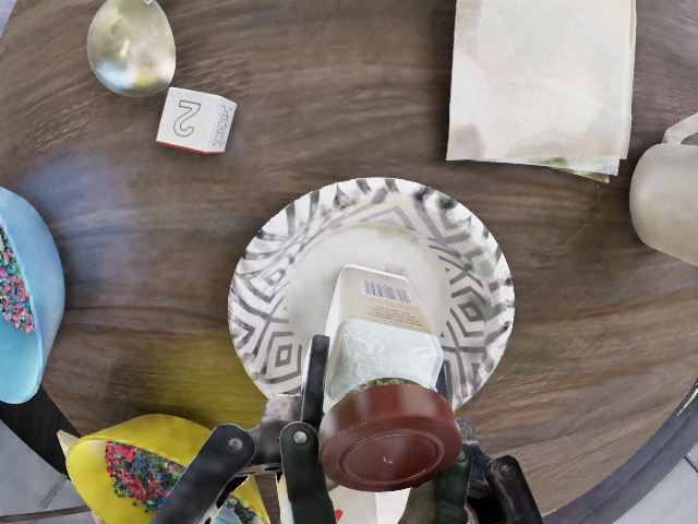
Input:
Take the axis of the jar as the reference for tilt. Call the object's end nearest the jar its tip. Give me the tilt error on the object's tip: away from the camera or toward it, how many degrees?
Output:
Toward the camera, 9°

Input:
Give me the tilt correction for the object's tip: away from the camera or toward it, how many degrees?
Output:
Away from the camera, 9°

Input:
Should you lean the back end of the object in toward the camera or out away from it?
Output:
toward
